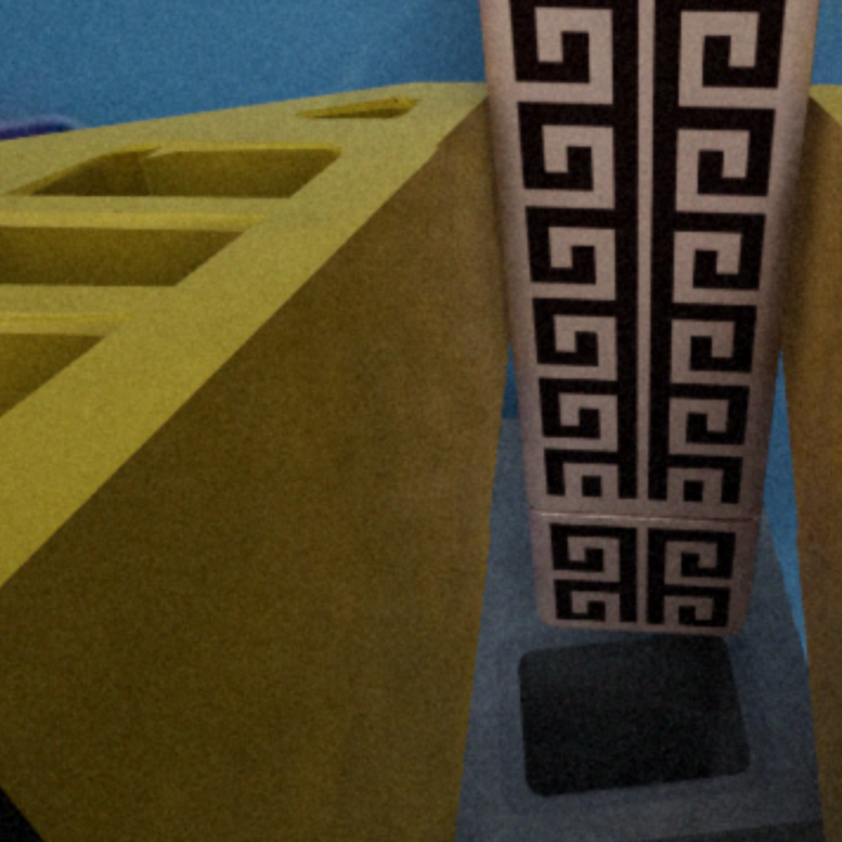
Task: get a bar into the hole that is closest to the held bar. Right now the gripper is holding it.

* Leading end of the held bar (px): x=642, y=581
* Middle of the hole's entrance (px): x=630, y=709
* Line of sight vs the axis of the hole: 30°
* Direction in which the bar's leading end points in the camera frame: [0.01, 0.73, 0.68]
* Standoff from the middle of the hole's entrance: 18.4 mm
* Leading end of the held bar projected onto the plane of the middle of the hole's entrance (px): x=639, y=689

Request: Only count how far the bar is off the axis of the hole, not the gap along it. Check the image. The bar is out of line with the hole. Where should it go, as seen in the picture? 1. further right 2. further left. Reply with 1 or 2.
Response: 2

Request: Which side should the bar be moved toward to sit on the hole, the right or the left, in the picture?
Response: left

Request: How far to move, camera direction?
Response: 2.3 mm toward the camera.

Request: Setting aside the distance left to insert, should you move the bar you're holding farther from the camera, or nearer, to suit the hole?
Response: Nearer

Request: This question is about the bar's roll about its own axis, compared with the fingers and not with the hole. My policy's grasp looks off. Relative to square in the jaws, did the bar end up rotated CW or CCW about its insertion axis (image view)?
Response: CW

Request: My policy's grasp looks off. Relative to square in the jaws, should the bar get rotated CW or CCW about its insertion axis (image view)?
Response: CCW

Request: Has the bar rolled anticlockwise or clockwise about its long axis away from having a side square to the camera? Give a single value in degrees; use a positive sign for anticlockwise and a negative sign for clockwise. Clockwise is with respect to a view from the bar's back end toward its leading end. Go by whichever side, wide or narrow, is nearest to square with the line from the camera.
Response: -3

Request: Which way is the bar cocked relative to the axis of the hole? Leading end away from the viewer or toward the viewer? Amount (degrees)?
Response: Toward, 1°

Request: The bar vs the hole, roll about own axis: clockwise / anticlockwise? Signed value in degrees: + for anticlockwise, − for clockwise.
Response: -11
